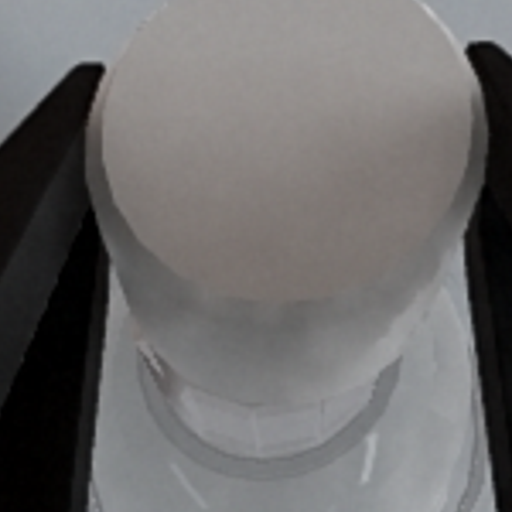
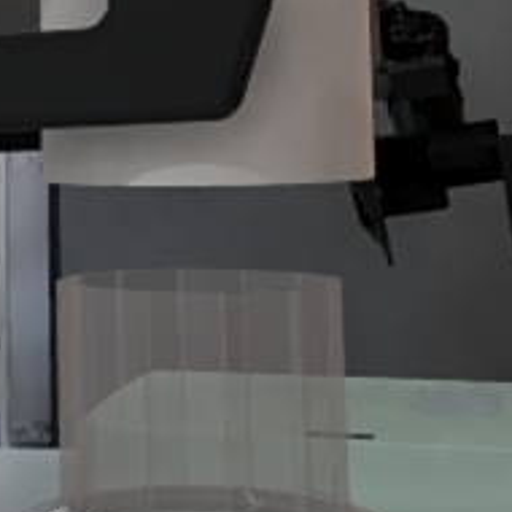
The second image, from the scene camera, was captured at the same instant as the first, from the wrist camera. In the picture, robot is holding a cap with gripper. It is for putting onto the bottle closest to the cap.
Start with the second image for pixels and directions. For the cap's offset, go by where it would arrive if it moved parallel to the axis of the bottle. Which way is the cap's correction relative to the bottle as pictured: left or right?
Left

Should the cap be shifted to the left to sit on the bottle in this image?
Yes

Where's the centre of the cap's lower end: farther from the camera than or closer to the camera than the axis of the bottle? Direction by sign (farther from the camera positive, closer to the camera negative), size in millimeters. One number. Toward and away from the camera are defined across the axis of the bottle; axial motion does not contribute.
-3

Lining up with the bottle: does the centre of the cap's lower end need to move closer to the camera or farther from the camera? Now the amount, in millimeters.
3 mm farther

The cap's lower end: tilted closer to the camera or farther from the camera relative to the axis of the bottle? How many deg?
1 degree farther
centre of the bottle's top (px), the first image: [262, 286]
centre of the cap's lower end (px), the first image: [284, 238]
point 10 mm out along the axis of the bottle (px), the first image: [259, 259]
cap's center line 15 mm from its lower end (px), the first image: [285, 185]
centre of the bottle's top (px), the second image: [198, 279]
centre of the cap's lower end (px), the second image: [204, 178]
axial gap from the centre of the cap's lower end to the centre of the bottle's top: 12 mm
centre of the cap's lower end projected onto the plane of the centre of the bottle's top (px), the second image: [207, 282]
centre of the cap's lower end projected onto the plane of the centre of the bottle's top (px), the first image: [286, 271]

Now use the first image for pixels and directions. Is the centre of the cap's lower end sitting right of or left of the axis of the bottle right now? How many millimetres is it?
3 mm right

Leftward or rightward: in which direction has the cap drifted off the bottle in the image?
Rightward
